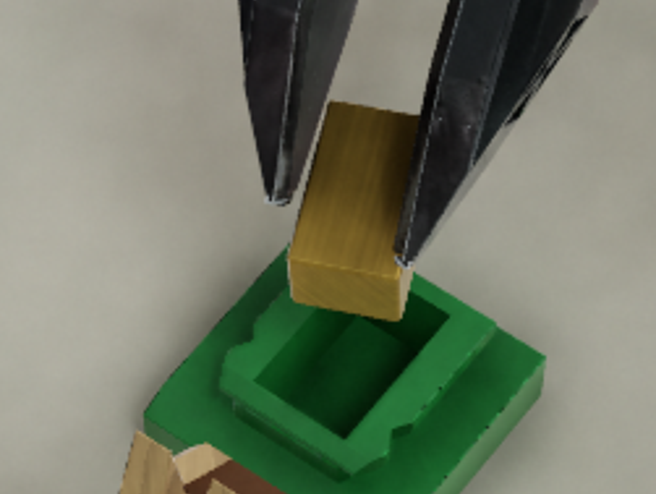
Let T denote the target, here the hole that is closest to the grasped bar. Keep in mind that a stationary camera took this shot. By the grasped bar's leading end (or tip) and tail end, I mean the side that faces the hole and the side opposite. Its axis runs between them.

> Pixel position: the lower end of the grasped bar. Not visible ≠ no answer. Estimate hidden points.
[366, 233]

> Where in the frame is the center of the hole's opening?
[352, 348]

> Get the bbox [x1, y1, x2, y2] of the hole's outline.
[251, 258, 452, 441]

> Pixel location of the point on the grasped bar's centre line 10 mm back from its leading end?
[364, 201]

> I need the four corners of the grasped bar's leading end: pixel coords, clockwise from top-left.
[332, 144], [440, 163], [400, 325], [290, 303]

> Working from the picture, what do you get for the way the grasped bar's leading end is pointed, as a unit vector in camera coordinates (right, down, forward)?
[0.12, 0.35, 0.93]

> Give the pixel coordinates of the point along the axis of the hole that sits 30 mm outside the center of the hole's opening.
[354, 239]

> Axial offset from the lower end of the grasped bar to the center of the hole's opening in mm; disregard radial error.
32 mm

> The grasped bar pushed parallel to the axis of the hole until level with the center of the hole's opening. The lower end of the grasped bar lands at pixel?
[362, 351]

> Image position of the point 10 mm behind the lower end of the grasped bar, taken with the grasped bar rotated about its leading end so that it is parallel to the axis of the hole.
[367, 193]

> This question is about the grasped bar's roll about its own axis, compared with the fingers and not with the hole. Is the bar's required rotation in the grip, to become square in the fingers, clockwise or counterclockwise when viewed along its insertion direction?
Clockwise

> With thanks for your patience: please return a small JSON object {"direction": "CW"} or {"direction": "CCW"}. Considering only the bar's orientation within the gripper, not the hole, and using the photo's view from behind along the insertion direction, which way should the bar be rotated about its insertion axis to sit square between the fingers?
{"direction": "CW"}

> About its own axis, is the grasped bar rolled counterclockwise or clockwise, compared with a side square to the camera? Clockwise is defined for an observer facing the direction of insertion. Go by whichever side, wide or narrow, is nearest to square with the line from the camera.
Clockwise

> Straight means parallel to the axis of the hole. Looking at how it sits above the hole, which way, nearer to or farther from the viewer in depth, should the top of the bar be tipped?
Away from the viewer

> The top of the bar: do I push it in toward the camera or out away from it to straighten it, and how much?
Out away from the camera, 7 degrees

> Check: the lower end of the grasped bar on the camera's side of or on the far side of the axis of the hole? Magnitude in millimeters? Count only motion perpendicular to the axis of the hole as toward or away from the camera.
0 mm

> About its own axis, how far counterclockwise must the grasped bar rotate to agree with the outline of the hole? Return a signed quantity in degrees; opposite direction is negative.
-23

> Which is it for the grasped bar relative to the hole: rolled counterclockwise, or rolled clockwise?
Counterclockwise

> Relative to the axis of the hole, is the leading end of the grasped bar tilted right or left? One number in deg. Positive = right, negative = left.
2

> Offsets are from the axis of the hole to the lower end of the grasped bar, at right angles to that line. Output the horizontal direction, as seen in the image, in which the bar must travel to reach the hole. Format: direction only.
left
